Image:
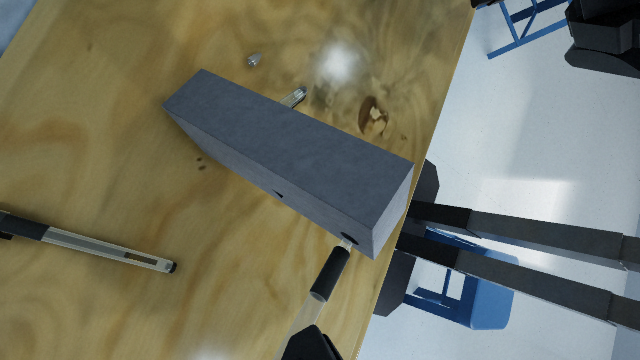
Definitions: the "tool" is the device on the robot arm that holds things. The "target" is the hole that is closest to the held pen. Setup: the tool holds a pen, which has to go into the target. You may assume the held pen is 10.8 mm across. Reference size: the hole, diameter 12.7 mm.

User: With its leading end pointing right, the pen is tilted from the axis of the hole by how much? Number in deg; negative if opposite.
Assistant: -5
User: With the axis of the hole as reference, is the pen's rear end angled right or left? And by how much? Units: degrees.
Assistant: 5 deg right
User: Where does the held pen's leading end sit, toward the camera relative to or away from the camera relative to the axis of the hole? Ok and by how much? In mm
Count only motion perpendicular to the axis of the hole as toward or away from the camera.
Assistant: Can't tell exactly from this view: somewhere between 1.0 mm toward and 11.0 mm away. I'd look again from closer, or from another side.
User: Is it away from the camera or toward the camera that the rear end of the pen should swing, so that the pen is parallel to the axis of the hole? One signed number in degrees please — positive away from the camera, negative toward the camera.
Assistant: 18
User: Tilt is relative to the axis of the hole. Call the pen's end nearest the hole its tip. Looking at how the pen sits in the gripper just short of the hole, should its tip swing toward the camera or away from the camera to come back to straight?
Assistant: Its tip should swing 18° toward the camera.
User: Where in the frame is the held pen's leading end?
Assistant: [347, 241]
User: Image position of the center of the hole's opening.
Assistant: [349, 238]
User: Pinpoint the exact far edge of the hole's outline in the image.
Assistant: [348, 240]
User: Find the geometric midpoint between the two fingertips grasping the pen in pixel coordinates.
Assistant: [309, 335]
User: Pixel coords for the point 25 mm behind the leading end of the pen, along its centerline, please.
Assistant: [328, 277]
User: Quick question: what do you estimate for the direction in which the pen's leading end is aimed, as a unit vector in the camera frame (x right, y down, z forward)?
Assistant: [0.48, -0.66, 0.59]
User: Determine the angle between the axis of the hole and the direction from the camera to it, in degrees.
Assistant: 78
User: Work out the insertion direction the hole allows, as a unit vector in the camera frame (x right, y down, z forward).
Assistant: [0.58, -0.76, 0.30]
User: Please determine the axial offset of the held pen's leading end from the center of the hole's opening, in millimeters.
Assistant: 1.3
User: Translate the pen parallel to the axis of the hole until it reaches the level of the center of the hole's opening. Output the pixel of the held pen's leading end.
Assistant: [348, 240]
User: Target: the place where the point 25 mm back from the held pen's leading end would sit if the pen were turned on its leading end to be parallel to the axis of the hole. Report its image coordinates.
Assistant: [323, 277]
